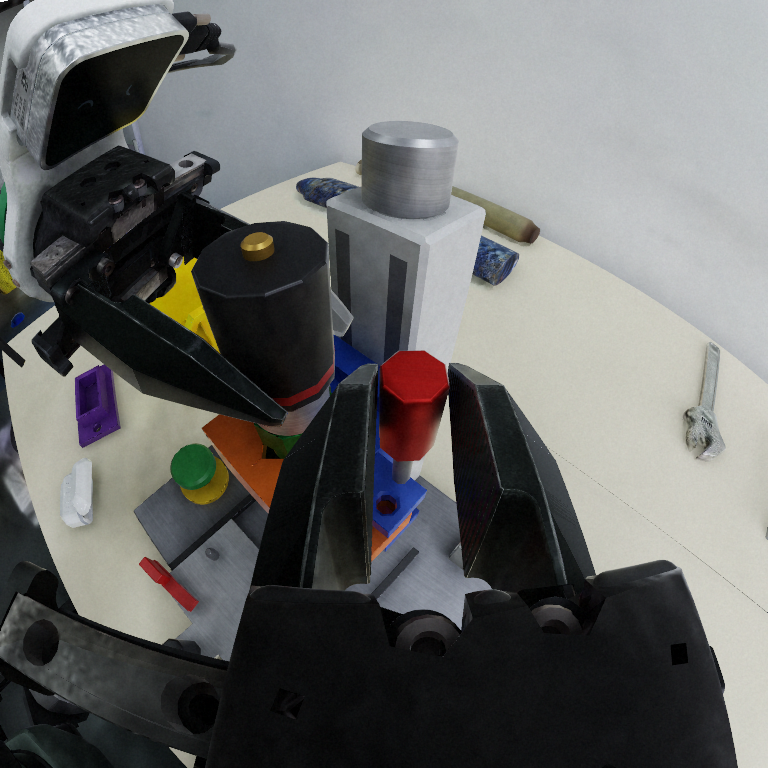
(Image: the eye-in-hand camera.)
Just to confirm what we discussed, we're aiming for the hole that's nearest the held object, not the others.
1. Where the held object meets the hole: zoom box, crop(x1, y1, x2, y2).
crop(350, 420, 470, 540)
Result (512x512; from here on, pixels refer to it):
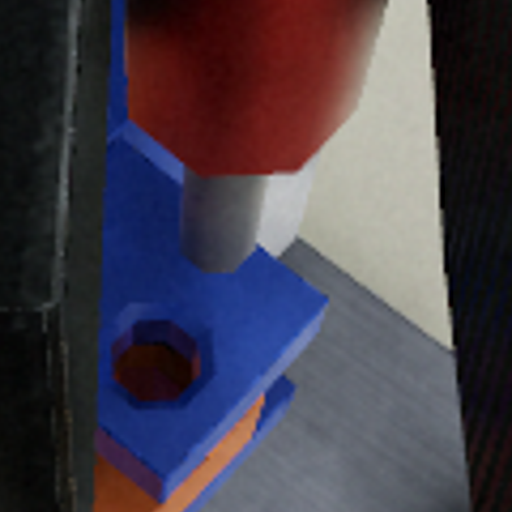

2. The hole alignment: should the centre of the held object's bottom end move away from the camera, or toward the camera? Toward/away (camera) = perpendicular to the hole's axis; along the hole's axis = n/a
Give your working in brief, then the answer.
Leading end at [213, 260], hole at [156, 355]
Gap along the axis ≈ 4.5 mm
Pushed straight in, it lands at [209, 280]
Its miss has a component of 82.0 px away from the camera
Scale that way ≈ 10.71 px/mm
Offset = 82.0 / 10.71 = 7.7 mm
Final answer: toward

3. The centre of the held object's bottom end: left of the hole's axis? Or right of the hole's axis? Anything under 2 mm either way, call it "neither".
right

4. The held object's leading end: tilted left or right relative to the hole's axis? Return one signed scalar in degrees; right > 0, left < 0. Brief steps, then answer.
Leading end at [213, 260]
30 mm back along its center line: [236, 99]
If it were straight, that would be at [246, 83]
The difference has a component of 8.0 px left
At about 14.68 px/mm, that's 8.0 / 14.68 = 0.5 mm
Its upper end leans asin(0.5 / 30) = 1° that way, so its leading end points right
Final answer: 1

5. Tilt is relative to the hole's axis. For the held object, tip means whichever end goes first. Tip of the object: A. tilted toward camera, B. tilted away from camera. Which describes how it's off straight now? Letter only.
B
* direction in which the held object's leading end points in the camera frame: [-0.01, 0.59, 0.81]
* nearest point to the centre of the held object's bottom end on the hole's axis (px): [158, 336]
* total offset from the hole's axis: 8.4 mm
